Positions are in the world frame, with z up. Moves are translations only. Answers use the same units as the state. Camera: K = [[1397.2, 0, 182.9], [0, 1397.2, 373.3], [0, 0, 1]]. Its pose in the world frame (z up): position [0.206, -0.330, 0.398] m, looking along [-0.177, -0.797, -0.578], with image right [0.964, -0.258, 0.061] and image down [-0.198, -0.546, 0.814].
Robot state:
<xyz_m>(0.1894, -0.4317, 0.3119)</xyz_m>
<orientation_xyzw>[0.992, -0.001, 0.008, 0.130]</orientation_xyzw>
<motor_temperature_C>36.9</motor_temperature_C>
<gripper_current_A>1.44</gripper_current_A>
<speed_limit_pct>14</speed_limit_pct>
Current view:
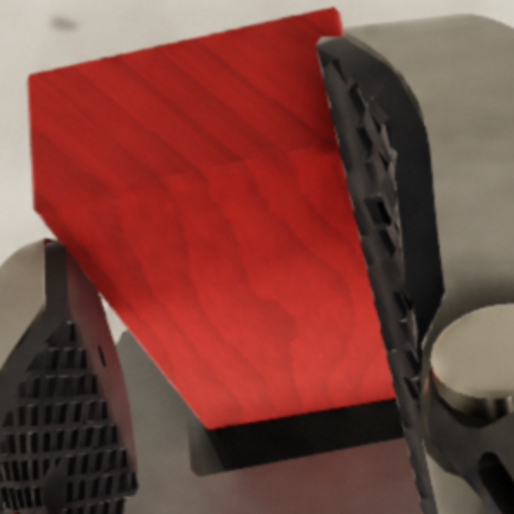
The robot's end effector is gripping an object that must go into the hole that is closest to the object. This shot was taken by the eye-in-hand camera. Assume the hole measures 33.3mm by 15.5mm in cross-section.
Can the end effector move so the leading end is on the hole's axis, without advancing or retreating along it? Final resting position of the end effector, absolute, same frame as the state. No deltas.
(0.1893, -0.4317, 0.3115)
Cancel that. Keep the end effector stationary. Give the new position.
(0.1894, -0.4317, 0.3119)
